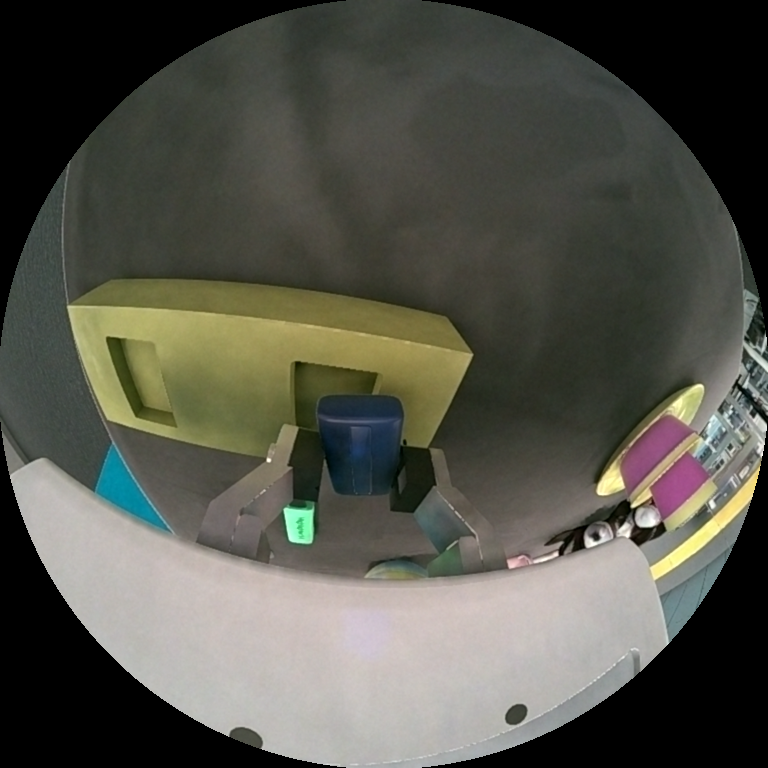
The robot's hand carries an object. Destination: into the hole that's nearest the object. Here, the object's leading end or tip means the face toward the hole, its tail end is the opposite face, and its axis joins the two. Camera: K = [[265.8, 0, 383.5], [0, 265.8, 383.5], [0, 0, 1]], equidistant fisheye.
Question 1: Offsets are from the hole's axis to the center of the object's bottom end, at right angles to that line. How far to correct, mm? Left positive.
10.9 mm

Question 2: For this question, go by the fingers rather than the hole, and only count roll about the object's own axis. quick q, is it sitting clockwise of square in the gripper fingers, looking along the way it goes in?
no

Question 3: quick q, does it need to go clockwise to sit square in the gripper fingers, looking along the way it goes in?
yes

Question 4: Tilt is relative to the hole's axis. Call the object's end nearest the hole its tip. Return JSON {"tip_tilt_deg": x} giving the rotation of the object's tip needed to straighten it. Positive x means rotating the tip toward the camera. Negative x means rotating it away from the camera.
{"tip_tilt_deg": 4}

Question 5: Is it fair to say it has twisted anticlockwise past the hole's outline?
Yes

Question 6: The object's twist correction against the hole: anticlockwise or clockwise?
The twist correction is clockwise.

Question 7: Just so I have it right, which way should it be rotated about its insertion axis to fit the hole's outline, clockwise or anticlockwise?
Clockwise

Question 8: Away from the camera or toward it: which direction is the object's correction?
Toward the camera.

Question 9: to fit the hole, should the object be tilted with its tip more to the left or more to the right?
left
